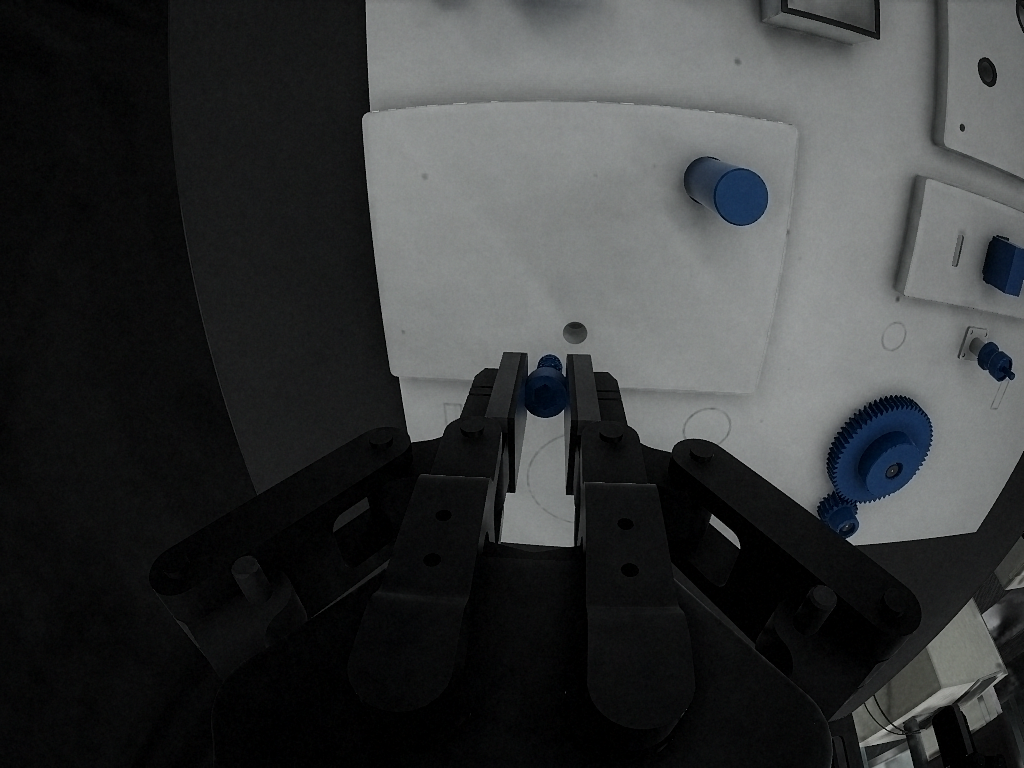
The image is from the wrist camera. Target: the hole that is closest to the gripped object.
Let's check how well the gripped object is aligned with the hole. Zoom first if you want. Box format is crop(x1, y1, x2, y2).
crop(470, 290, 630, 450)
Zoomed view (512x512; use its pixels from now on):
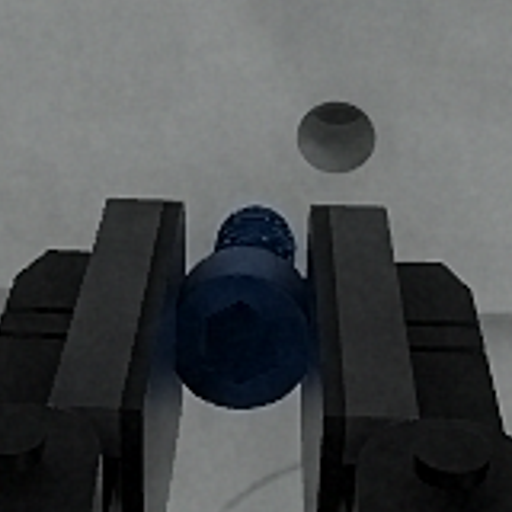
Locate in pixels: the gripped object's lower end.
[256, 244]
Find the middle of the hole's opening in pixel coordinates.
[336, 138]
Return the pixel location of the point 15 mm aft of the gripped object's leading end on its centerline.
[248, 292]
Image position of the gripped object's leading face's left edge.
[216, 240]
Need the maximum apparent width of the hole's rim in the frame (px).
77 px
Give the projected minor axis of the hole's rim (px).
70 px
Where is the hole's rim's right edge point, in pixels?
[374, 142]
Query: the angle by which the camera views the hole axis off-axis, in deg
24 deg
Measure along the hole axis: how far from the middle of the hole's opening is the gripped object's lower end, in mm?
24.4 mm
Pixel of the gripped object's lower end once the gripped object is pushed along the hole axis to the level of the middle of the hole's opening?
[268, 145]
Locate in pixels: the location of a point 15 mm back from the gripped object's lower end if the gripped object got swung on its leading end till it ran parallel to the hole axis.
[246, 319]
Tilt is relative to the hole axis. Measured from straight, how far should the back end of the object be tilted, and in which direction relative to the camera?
10°, away from the camera
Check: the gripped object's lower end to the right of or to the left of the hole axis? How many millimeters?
left, 7.7 mm
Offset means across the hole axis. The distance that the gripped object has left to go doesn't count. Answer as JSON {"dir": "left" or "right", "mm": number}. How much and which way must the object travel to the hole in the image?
{"dir": "right", "mm": 7.7}
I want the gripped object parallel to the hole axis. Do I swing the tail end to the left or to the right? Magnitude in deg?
0 deg
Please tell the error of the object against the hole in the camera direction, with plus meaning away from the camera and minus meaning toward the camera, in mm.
+1.6 mm
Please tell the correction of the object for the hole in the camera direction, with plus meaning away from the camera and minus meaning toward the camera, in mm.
-1.6 mm
